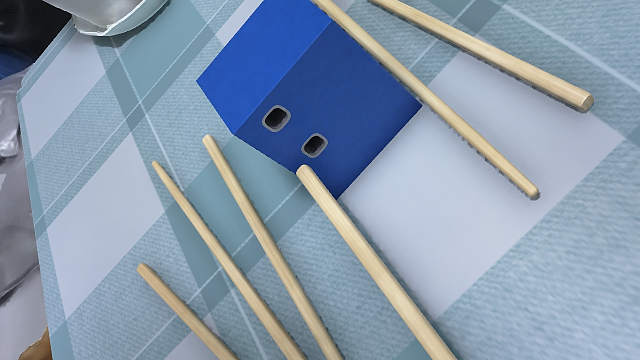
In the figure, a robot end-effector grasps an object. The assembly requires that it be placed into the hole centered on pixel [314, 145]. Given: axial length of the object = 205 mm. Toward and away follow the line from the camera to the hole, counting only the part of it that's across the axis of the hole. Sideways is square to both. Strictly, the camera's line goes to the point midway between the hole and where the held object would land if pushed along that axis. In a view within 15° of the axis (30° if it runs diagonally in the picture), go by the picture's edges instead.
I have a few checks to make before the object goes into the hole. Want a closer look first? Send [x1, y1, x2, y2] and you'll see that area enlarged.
[250, 110, 350, 210]
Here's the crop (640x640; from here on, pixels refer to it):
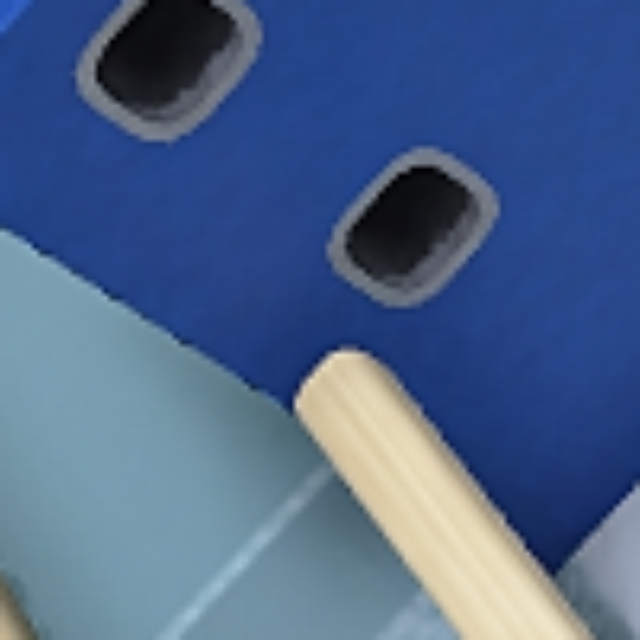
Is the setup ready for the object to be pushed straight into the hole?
No. Shift the object 8.7 mm right and 3.3 mm toward the camera. Then guide it straight in.
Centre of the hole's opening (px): (413, 228)
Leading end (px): (339, 387)
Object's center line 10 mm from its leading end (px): (417, 491)
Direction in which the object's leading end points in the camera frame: [-0.44, -0.57, 0.70]
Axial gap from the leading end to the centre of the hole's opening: 2.7 mm
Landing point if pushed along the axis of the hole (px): (318, 360)
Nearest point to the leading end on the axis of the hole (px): (435, 254)
